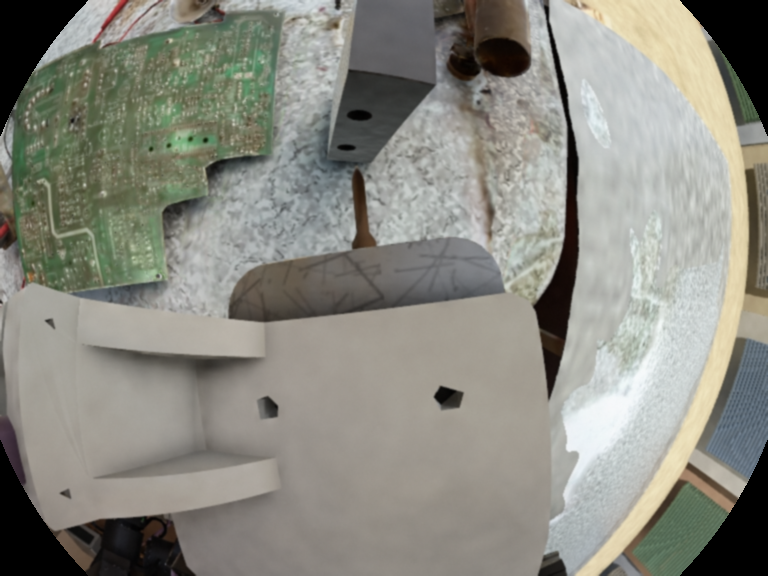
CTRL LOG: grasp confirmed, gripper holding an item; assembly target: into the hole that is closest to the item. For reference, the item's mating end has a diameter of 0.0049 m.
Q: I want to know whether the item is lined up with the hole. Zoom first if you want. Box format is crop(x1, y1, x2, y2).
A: crop(260, 30, 440, 210)
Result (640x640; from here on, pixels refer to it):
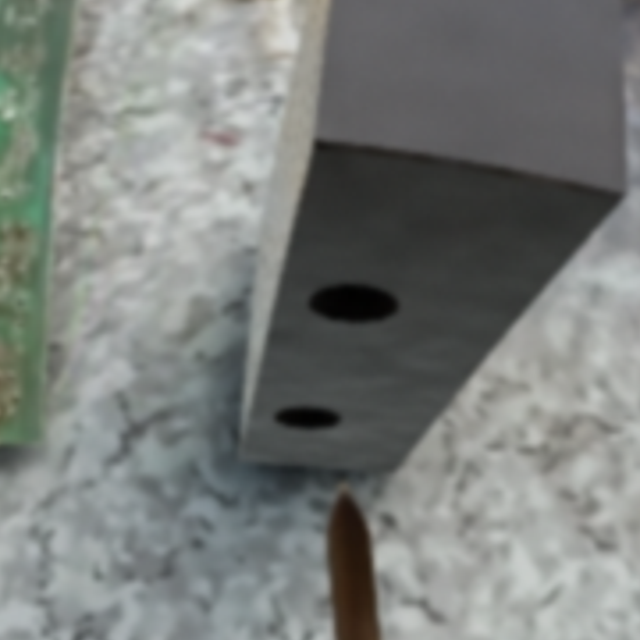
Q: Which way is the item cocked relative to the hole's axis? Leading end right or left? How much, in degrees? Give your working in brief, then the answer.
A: Leading end at [342, 473]
10 mm back along its center line: [350, 559]
If it were straight, that would be at [337, 559]
The difference has a component of 12.6 px right
At about 9.13 px/mm, that's 12.6 / 9.13 = 1.4 mm
Its tail end leans asin(1.4 / 10) = 8° that way, so its leading end points left
Answer: 8° left
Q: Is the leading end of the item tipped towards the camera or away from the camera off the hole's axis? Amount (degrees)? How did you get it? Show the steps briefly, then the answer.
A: If it were straight, the item would be seen about 74° from end-on
It's seen about 73° from end-on
Its tail end leans 74 - 73 = 1° towards the camera, so its leading end points away from the camera
Answer: 1° away
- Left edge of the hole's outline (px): [307, 302]
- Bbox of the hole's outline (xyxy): [307, 284, 399, 322]
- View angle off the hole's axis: 64°
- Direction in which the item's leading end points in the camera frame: [-0.10, -0.98, -0.14]
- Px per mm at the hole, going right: 8.7
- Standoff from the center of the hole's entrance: 21.5 mm
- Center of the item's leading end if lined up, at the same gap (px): [342, 474]
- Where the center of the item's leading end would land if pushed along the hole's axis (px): [353, 303]
